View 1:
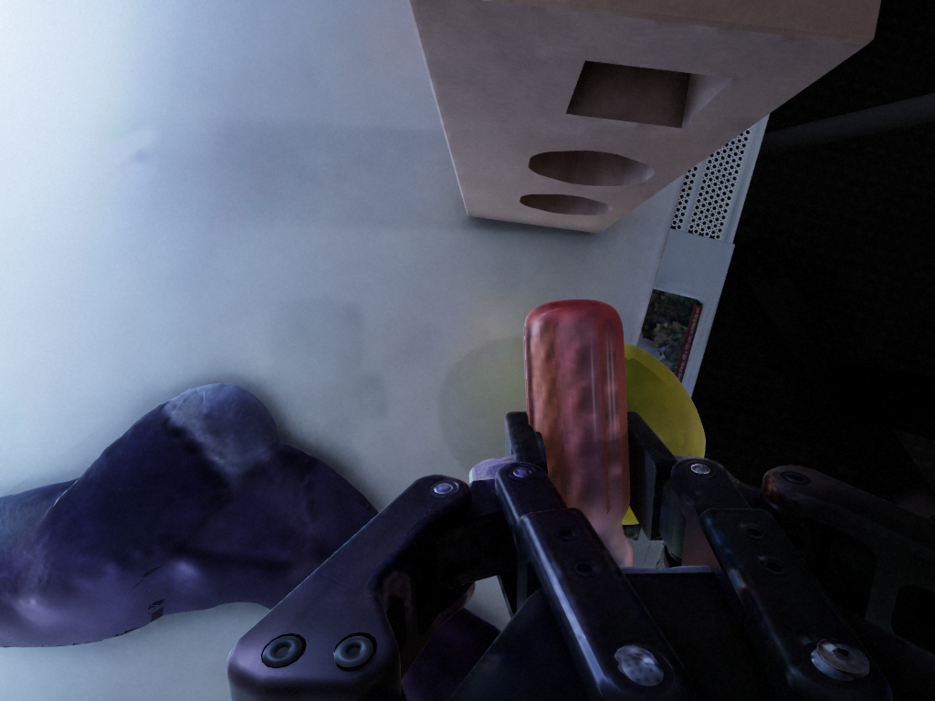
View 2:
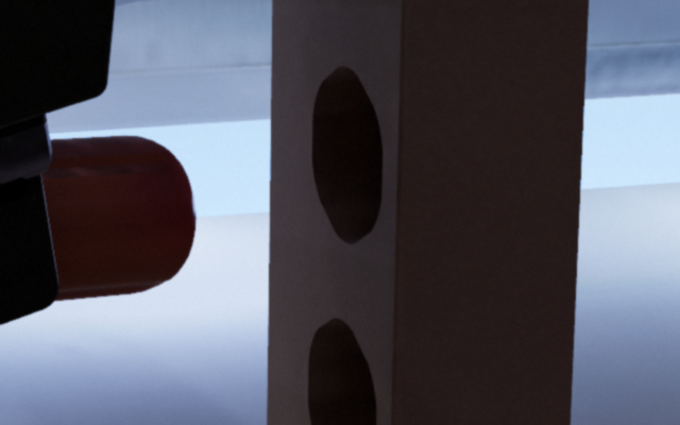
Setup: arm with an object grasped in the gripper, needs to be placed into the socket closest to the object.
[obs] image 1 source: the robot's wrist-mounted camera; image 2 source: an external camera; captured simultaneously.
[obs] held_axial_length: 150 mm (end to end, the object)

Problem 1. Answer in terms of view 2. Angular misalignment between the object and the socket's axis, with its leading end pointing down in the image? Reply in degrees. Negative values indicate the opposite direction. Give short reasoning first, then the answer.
Leading end at (174, 211)
20 mm back along its center line: (80, 218)
If it were straight, that would be at (71, 220)
The difference has a component of 1.5 px up in the image
At about 5.5 px/mm, that's 1.5 / 5.5 = 0.3 mm
Its rear end leans asin(0.3 / 20) = 1° that way, so its leading end points down in the image
Answer: 1

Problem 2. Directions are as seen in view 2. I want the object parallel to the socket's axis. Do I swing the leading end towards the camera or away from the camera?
Towards

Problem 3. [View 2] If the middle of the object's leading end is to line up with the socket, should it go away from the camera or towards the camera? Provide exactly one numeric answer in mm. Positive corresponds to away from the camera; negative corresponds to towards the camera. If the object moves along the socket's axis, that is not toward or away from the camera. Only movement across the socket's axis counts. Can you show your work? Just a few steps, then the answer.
View 2: leading end at (174, 211), socket at (346, 155)
View 1: leading end at (570, 299), socket at (589, 170)
Let g be the gap along the axis, d the offset away from view 2's camera, and s the offset downward in view 2
s ≈ 7.6 mm
In view 2 it looks 32.5 mm out along the axis: 0.92 g + 0.4 d = 32.5
In view 1 it looks 0.3 mm across the axis (right is positive): -0.99 d + 0.13 s = 0.3
Solving: g = 35.0 mm, d = 0.7 mm
Answer: -0.7
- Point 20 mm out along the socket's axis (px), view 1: (577, 243)
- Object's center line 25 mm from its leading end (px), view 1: (574, 385)
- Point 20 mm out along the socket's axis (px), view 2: (248, 163)
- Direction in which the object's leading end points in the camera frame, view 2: [0.82, -0.07, 0.57]
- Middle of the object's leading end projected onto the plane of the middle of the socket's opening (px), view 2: (348, 195)
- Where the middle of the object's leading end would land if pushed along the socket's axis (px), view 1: (589, 177)
